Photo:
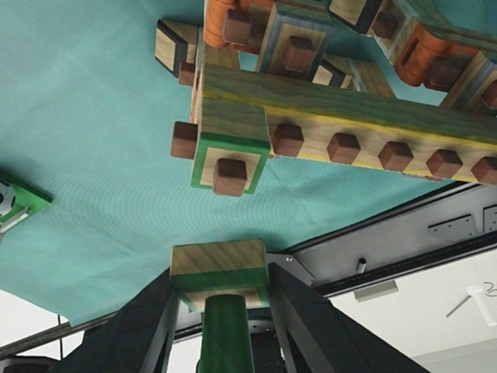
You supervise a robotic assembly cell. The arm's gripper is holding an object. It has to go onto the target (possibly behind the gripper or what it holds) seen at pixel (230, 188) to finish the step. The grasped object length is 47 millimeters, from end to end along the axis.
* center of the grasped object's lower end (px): [224, 256]
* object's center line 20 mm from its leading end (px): [225, 312]
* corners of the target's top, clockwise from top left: [218, 176], [247, 179], [241, 199], [213, 196]
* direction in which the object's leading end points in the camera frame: [-0.05, -0.85, 0.52]
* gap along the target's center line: 34.2 mm
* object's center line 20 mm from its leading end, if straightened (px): [226, 308]
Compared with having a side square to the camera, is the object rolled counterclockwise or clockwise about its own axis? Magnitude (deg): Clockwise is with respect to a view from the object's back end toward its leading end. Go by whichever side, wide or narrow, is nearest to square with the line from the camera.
9.8 degrees counterclockwise
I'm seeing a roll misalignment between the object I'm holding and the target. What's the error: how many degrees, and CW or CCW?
21.4° CCW
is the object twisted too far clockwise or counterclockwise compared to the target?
counterclockwise
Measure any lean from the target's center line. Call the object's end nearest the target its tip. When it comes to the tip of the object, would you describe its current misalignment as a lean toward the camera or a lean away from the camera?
Toward
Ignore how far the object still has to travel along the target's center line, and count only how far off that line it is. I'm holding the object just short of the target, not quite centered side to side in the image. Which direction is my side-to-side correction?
Rightward.
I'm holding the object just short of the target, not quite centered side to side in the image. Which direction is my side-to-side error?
Leftward.
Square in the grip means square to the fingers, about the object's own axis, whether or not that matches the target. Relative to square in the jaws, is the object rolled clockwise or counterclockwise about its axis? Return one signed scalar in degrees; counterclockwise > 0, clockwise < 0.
12.8
